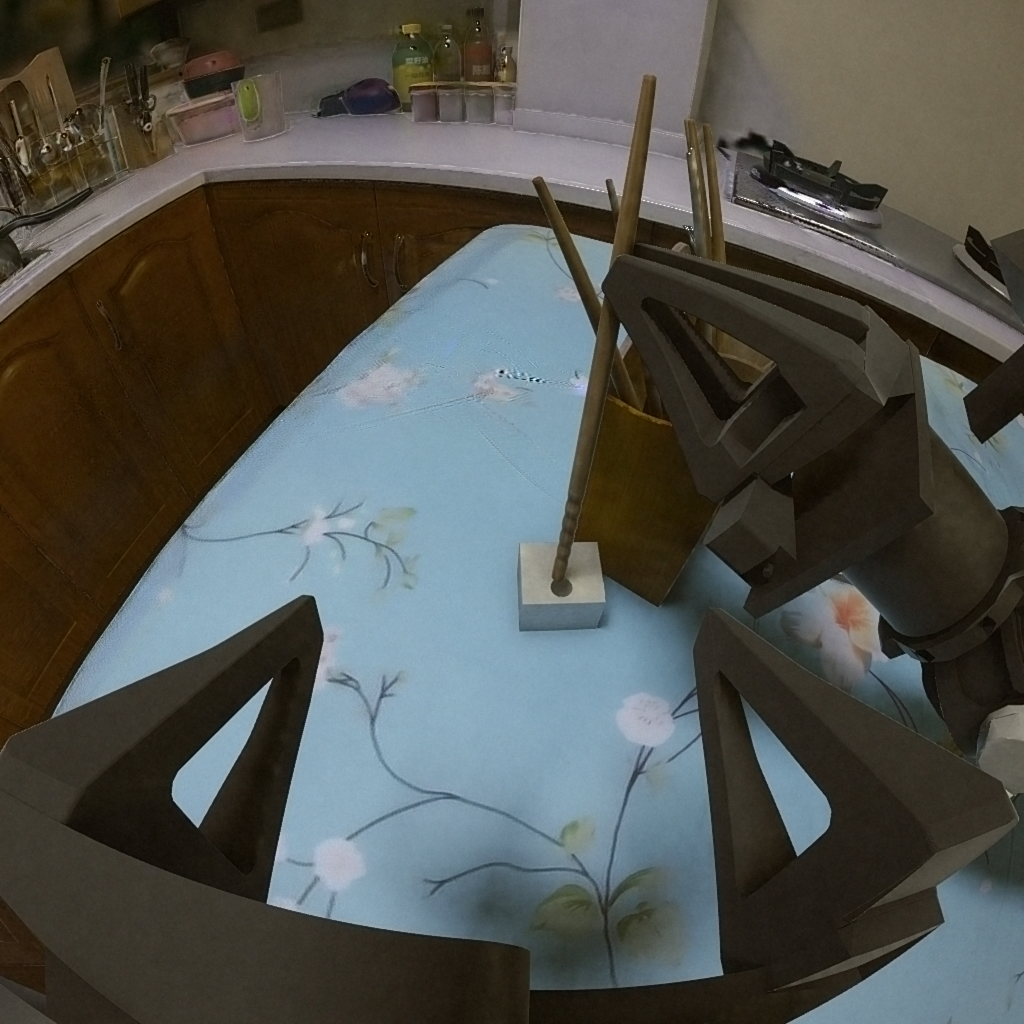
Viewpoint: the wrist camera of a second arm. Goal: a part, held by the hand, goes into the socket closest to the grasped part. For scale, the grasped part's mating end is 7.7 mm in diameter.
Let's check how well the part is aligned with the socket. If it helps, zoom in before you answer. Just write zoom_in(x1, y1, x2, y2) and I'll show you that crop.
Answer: zoom_in(500, 530, 600, 630)
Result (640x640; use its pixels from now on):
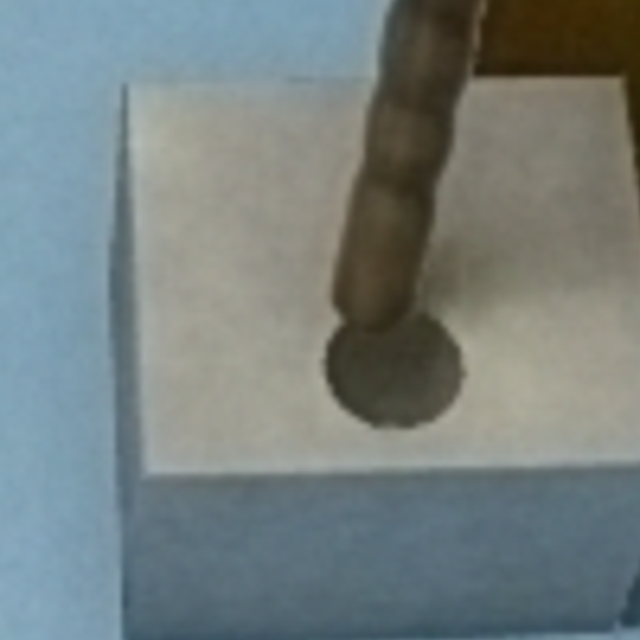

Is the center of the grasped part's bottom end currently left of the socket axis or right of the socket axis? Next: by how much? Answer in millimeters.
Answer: left, 3.1 mm

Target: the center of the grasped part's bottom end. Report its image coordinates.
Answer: (372, 299)

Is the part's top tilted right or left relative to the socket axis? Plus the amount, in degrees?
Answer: right, 1°

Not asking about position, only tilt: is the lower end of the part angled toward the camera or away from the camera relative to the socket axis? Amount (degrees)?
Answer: toward, 4°

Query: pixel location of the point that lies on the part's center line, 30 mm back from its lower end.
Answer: (417, 89)

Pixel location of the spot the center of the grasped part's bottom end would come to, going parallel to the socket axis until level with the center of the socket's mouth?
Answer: (370, 308)

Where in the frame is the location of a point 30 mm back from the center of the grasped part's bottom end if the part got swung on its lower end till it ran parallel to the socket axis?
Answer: (410, 108)

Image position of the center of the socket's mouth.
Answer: (394, 367)

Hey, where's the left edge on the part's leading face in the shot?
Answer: (327, 290)

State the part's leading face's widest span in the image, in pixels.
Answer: 90 px

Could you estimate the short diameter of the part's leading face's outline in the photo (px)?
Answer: 74 px

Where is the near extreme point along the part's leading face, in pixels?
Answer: (364, 336)

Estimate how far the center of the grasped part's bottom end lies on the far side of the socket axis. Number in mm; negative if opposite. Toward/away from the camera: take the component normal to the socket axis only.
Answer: 5.3

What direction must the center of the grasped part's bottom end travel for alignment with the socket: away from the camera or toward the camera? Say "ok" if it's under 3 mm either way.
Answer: toward
